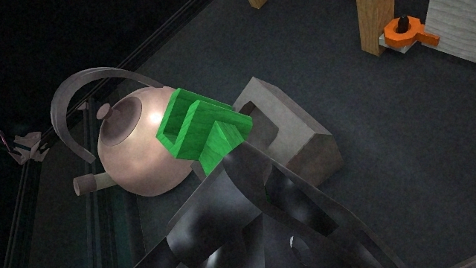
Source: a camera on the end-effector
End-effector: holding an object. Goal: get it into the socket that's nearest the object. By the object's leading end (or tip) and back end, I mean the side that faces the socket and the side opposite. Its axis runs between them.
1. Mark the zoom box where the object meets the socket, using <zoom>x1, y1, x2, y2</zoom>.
<zoom>140, 20, 330, 210</zoom>
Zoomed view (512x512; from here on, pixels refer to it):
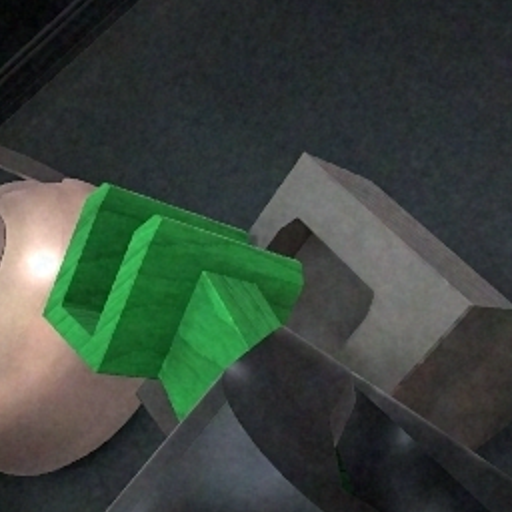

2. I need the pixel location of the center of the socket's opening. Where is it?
(288, 313)

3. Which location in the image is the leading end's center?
(250, 307)

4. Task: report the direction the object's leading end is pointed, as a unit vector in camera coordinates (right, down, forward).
[0.67, 0.16, 0.72]

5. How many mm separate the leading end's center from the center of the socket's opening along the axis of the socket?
4 mm

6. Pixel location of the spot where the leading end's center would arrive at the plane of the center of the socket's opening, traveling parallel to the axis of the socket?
(260, 307)

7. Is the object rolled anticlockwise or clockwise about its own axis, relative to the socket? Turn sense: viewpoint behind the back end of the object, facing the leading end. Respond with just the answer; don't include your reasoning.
Anticlockwise

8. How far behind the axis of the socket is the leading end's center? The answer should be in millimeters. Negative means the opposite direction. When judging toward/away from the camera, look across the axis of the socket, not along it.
8

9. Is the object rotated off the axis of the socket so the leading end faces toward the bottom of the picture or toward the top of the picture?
Down

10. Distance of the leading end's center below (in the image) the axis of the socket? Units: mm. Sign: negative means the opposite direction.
-1

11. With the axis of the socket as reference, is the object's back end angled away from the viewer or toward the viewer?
Away

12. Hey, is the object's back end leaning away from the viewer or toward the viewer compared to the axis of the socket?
Away
